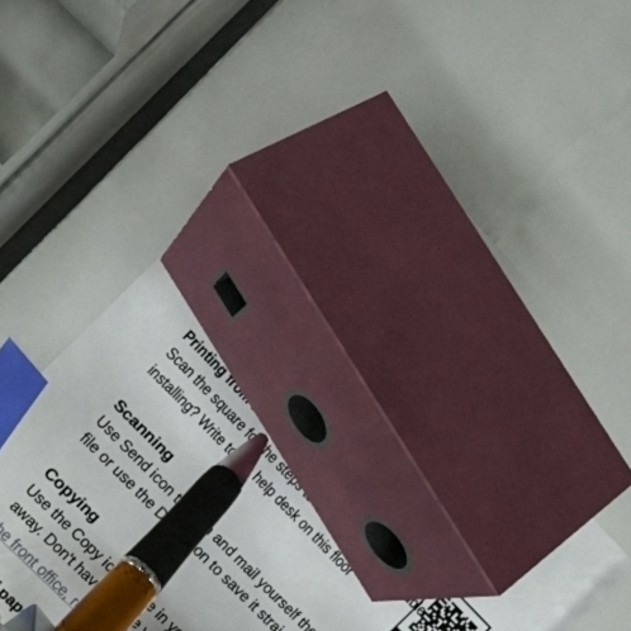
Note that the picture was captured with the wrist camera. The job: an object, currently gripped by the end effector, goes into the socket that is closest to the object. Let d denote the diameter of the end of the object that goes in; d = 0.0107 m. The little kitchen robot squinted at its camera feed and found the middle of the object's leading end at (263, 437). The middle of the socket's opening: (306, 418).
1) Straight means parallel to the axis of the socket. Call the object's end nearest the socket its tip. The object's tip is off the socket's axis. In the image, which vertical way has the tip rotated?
Up
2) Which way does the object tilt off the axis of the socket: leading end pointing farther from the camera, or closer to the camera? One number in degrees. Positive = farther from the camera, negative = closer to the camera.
13
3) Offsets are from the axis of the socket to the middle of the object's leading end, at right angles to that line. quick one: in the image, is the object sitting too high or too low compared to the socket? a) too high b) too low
a
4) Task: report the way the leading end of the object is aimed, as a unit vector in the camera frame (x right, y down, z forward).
[0.60, -0.57, 0.57]
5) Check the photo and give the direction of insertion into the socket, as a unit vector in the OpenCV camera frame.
[0.80, -0.47, 0.36]
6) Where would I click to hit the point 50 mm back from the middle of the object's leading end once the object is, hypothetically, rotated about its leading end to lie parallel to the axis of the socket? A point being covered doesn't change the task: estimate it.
(109, 535)
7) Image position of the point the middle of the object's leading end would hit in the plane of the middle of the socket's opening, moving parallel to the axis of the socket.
(303, 412)
